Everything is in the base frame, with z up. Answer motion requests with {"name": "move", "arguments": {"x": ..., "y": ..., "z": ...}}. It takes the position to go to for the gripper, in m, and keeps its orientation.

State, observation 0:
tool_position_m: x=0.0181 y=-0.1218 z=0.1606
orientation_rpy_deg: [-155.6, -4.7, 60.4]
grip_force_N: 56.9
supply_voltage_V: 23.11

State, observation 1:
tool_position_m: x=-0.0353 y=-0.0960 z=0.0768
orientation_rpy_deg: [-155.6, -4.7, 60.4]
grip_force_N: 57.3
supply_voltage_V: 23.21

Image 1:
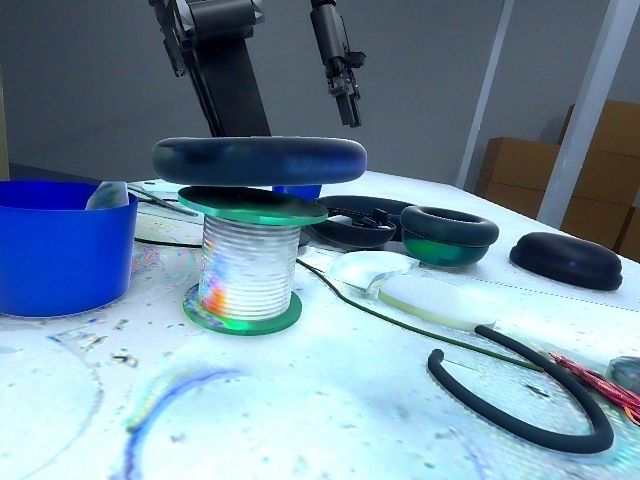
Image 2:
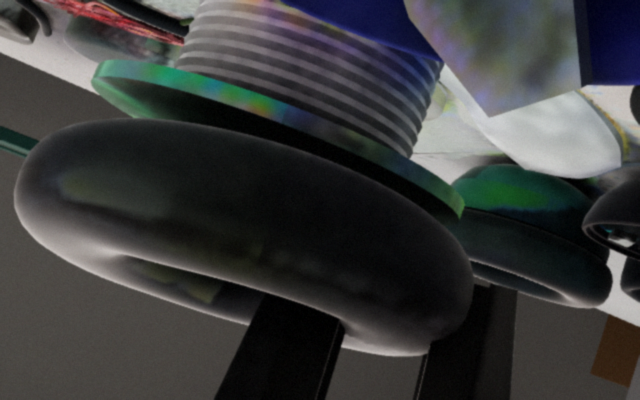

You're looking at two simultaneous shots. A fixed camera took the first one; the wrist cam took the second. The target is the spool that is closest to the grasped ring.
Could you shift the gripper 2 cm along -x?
{"name": "move", "arguments": {"x": -0.0553, "y": -0.0960, "z": 0.0768}}
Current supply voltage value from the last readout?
23.21 V
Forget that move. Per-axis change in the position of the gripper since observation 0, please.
x=-0.0534 y=0.0258 z=-0.0838
